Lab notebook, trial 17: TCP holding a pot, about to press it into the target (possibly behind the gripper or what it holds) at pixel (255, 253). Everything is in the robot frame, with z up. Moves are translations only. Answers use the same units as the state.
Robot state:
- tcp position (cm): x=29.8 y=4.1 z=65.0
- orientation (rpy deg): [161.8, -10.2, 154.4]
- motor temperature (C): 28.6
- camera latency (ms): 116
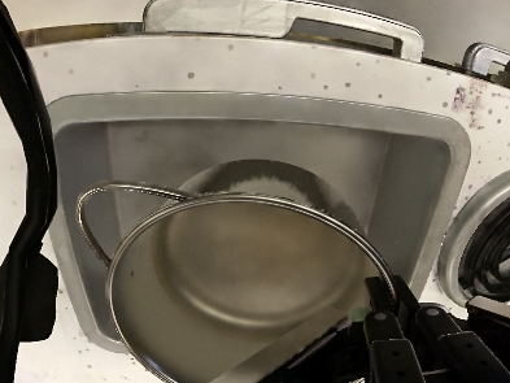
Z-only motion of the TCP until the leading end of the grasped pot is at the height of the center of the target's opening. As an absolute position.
x=29.8 y=4.1 z=64.1
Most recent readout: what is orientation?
[161.8, -10.2, 154.4]
